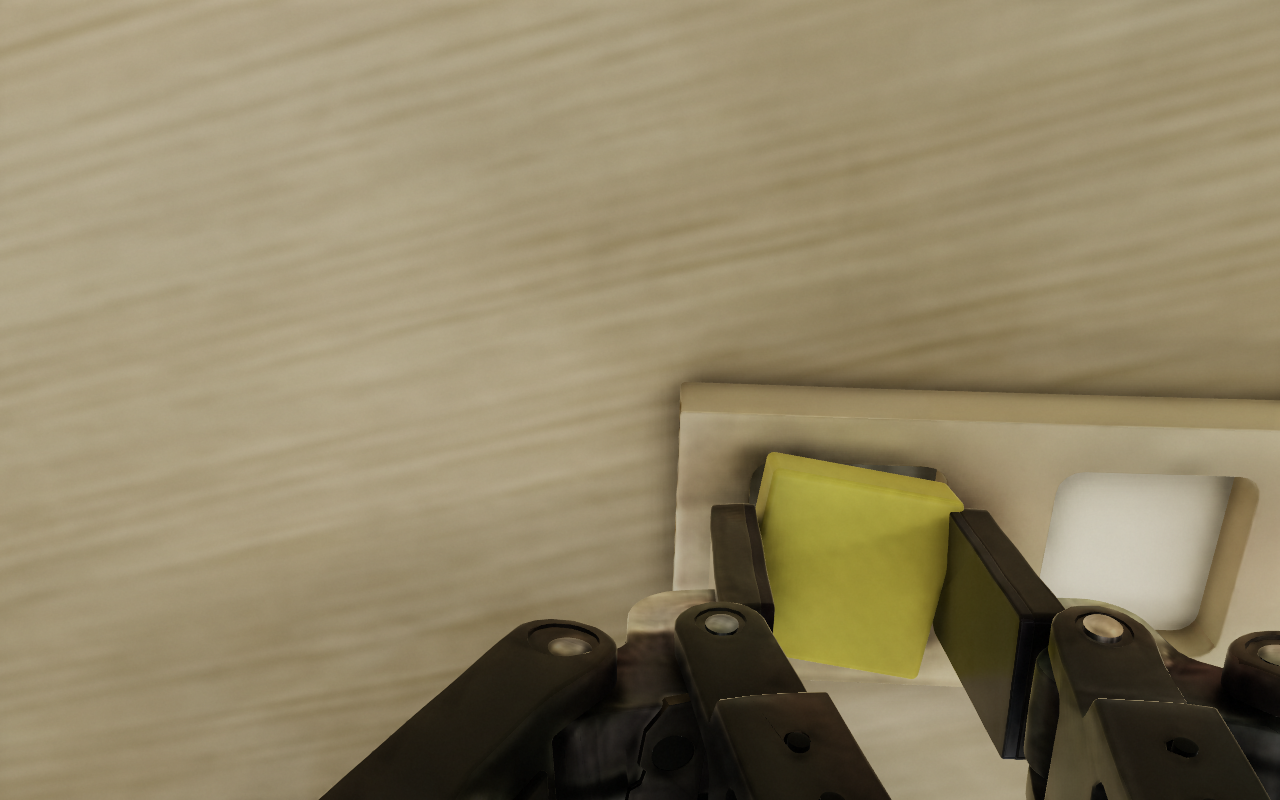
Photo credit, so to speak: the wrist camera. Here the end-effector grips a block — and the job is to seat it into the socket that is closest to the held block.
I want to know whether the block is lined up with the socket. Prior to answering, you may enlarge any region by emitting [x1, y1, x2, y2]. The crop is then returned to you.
[640, 230, 1070, 660]
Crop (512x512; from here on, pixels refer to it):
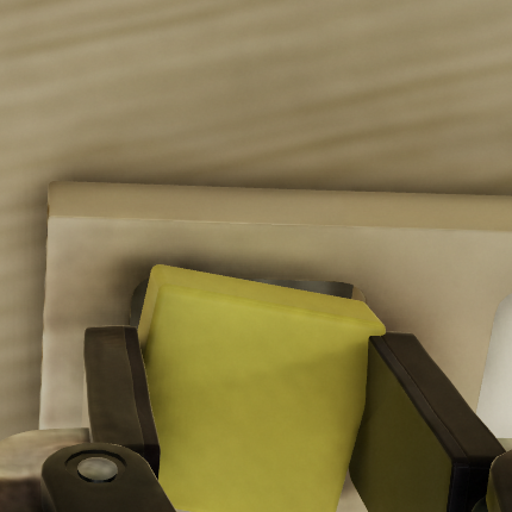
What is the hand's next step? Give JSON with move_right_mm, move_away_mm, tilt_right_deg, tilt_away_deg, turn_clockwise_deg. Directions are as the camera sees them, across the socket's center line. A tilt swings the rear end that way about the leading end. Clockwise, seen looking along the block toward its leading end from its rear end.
{"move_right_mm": 0.5, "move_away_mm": 4.9, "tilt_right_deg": -4, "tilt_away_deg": 8, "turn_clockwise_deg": -9}
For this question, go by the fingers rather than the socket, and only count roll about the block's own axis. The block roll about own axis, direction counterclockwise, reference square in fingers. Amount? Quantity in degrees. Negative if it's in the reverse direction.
-10
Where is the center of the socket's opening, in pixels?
(239, 389)
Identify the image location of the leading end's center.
(234, 384)
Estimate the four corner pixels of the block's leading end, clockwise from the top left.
(151, 260), (367, 300), (312, 501), (105, 465)
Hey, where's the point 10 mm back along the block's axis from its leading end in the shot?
(247, 412)
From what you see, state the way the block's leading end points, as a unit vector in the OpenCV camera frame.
[0.01, -0.24, 0.97]
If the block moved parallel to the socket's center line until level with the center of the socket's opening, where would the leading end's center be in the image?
(228, 362)
